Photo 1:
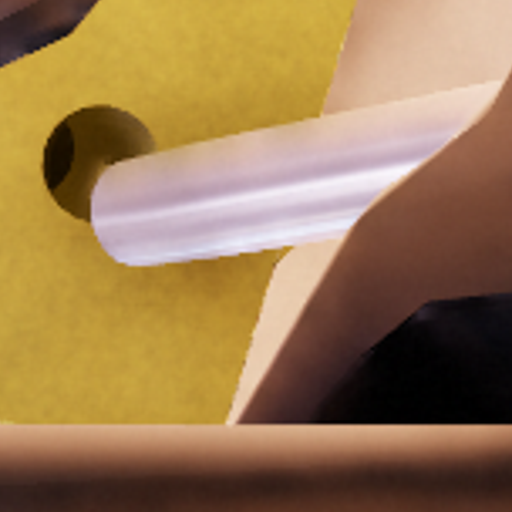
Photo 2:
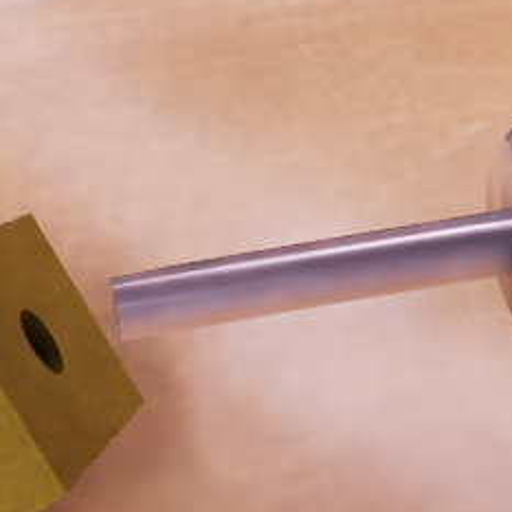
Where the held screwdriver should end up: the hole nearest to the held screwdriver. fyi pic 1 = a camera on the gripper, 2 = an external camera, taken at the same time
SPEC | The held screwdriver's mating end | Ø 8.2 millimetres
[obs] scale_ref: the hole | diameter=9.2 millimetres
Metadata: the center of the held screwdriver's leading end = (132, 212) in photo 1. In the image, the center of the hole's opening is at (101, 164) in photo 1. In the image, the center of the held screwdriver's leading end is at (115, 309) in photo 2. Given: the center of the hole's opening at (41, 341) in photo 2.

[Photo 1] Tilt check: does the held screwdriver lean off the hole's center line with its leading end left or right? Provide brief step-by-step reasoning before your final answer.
Leading end at (132, 212)
30 mm back along its center line: (418, 160)
If it were straight, that would be at (240, 242)
The difference has a component of 192.7 px right
At about 15.25 px/mm, that's 192.7 / 15.25 = 12.6 mm
Its tail end leans asin(12.6 / 30) = 25° that way, so its leading end points left
Answer: Left

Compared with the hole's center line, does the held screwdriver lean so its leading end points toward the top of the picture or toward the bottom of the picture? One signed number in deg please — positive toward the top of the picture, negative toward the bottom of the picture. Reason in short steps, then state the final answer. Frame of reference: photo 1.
Leading end at (132, 212)
30 mm back along its center line: (418, 160)
If it were straight, that would be at (240, 242)
The difference has a component of 75.7 px toward the top of the picture
At about 16.07 px/mm, that's 75.7 / 16.07 = 4.7 mm
Its tail end leans asin(4.7 / 30) = 9° that way, so its leading end points toward the bottom of the picture
Answer: -9

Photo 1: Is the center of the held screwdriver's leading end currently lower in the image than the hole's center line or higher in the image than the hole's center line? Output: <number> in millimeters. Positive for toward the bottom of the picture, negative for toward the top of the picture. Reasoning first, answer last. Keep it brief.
Leading end at (132, 212), hole at (101, 164)
Gap along the axis ≈ 11.1 mm
Pushed straight in, it lands at (100, 204)
Its miss has a component of 40.0 px toward the bottom of the picture
Scale that way ≈ 13.21 px/mm
Offset = 40.0 / 13.21 = 3.0 mm
Answer: 3.0
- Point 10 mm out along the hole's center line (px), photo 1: (130, 170)
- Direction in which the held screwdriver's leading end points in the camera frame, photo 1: [-0.61, 0.23, 0.76]
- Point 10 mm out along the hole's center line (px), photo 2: (108, 303)
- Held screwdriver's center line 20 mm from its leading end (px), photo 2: (274, 281)
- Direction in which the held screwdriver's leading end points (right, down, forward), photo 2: [-0.97, 0.18, -0.16]
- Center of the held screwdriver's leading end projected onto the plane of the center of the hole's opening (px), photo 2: (39, 352)
